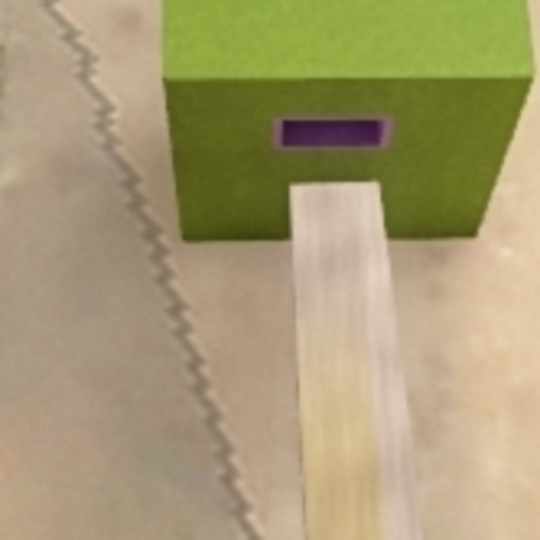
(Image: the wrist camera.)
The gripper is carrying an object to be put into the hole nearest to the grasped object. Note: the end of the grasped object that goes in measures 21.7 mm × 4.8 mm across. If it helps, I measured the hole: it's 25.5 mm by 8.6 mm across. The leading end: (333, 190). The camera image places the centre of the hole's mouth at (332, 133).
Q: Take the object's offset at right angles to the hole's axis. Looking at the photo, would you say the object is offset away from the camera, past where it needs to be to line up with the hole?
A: No
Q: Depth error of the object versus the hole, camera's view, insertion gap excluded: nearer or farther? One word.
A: nearer
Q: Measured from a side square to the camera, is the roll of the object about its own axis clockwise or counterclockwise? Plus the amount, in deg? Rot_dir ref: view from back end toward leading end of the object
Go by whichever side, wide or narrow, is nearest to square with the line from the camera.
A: clockwise, 7°
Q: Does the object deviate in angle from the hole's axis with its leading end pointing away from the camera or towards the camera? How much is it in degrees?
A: away, 10°
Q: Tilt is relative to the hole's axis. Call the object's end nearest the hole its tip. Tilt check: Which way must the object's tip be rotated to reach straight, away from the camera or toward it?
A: The tip must be rotated 10° toward the camera.
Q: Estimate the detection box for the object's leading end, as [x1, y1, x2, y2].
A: [289, 180, 378, 200]
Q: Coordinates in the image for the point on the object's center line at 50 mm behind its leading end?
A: (347, 360)
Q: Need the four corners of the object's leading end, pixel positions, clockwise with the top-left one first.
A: (289, 183), (378, 180), (376, 197), (289, 200)
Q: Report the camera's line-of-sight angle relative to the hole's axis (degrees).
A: 49°
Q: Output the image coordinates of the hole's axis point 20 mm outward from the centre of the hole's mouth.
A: (336, 202)
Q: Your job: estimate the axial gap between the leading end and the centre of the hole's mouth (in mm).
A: 23.1 mm
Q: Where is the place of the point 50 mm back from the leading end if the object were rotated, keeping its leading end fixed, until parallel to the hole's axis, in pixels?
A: (345, 382)
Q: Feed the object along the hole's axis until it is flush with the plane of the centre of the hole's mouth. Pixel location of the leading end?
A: (328, 108)
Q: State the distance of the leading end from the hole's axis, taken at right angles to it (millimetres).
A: 8.2 mm
